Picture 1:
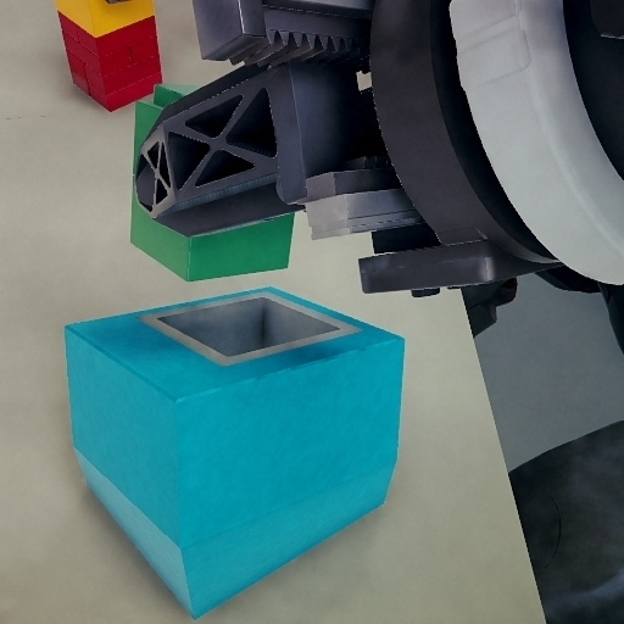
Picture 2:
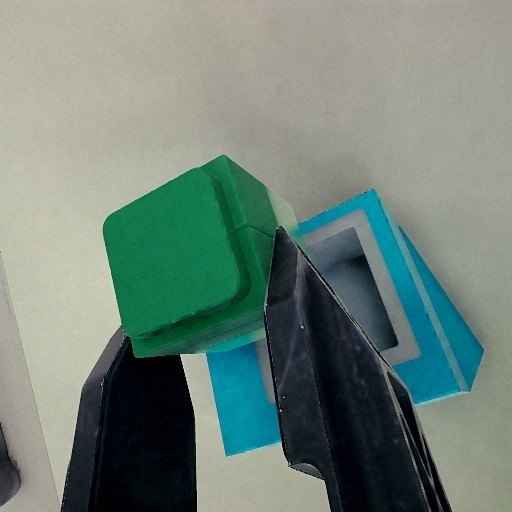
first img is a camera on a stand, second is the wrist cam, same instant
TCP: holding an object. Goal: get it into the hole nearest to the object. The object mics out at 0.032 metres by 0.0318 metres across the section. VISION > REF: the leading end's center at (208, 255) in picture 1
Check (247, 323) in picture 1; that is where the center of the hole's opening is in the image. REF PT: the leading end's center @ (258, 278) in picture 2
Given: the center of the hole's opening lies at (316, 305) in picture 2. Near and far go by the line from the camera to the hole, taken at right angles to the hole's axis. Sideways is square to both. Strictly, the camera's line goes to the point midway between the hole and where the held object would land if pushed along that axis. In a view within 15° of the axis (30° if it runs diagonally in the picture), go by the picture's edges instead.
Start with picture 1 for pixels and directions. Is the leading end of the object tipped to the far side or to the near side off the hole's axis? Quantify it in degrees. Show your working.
Leading end at (208, 255)
10 mm back along its center line: (211, 220)
If it were straight, that would be at (208, 219)
The difference has a component of 0.7 px to the near side
At about 0.71 px/mm, that's 0.7 / 0.71 = 1.0 mm
Its rear end leans asin(1.0 / 10) = 6° that way, so its leading end points to the far side
Answer: far side, 6 deg

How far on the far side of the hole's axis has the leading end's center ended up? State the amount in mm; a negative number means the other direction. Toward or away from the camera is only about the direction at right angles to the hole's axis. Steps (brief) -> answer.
Picture 1: leading end at (208, 255), hole at (247, 323)
Picture 2: leading end at (258, 278), hole at (316, 305)
Let g be the gap along the axis, d the offset away from picture 1's camera, and s the offset to the right in picture 1
s ≈ -10.7 mm
In picture 1 it looks 18.6 mm out along the axis: 0.95 g + 0.32 d + 0.01 s = 18.6
In picture 2 it looks 0.2 mm across the axis (down is positive): -0.98 d - 0.2 s = 0.2
Solving: g = 19.0 mm, d = 2.0 mm
Answer: 2.0

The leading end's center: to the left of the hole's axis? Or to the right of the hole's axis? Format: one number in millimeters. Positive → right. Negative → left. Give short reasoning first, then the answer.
Leading end at (208, 255), hole at (247, 323)
Gap along the axis ≈ 19.1 mm
Pushed straight in, it lands at (209, 321)
Its miss has a component of 38.2 px left
Scale that way ≈ 3.58 px/mm
Offset = 38.2 / 3.58 = 10.7 mm
Answer: -10.7

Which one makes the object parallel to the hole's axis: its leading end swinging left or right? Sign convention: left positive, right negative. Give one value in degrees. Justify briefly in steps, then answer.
Leading end at (208, 255)
10 mm back along its center line: (211, 220)
If it were straight, that would be at (208, 219)
The difference has a component of 3.6 px right
At about 3.74 px/mm, that's 3.6 / 3.74 = 1.0 mm
Its rear end leans asin(1.0 / 10) = 6° that way, so its leading end points left
Answer: -6

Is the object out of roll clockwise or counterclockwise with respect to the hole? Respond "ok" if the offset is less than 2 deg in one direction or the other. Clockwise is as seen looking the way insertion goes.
ok

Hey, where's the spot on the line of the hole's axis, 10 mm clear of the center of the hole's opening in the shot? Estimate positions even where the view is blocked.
(247, 289)

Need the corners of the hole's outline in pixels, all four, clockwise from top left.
(155, 318), (263, 296), (342, 328), (228, 357)

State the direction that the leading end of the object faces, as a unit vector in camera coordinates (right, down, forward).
[-0.13, 0.91, 0.38]

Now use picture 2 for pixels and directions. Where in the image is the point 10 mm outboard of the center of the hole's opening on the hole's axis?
(303, 299)

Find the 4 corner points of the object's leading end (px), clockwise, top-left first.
(196, 248), (291, 204), (330, 313), (225, 352)

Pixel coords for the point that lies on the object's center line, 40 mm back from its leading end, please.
(173, 255)

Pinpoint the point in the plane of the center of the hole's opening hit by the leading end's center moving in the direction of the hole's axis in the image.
(286, 292)

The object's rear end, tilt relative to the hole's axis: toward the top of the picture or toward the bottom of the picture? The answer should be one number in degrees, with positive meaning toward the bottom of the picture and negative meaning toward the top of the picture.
4

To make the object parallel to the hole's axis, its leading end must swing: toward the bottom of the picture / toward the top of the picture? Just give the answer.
down
